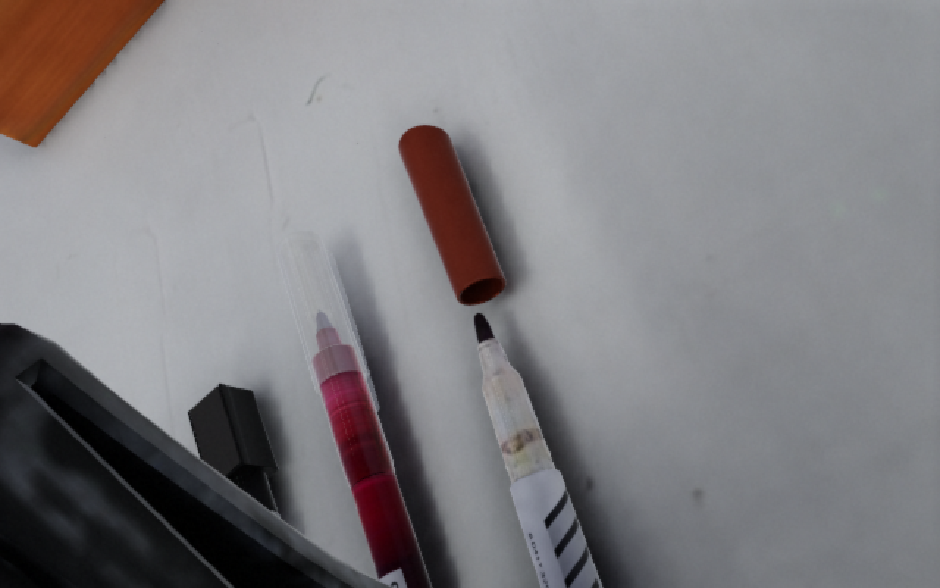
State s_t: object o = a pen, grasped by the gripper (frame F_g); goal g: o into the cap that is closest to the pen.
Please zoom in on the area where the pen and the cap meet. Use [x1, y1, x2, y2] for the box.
[380, 230, 560, 410]
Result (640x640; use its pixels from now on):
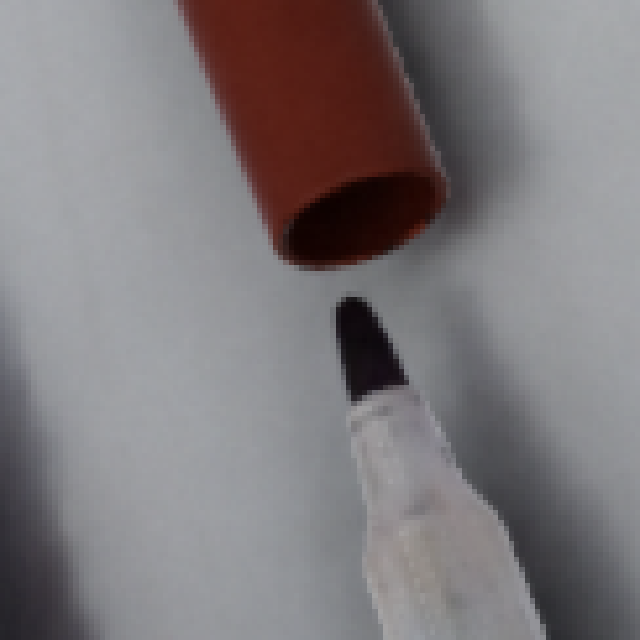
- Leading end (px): [347, 298]
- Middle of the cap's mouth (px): [362, 221]
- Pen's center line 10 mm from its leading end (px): [399, 447]
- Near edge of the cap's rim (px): [349, 186]
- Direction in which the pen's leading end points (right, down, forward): [-0.29, -0.84, 0.46]
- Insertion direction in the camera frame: [-0.32, -0.83, 0.46]
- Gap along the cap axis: 3.5 mm
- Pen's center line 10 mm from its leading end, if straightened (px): [404, 446]
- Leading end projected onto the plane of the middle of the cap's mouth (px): [327, 248]
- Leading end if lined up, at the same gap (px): [382, 272]

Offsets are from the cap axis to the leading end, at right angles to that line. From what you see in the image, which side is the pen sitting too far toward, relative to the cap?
The left

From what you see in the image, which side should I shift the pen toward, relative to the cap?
The right

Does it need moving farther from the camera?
No.

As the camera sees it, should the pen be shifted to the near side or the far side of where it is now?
the near side
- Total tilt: 1.9 degrees
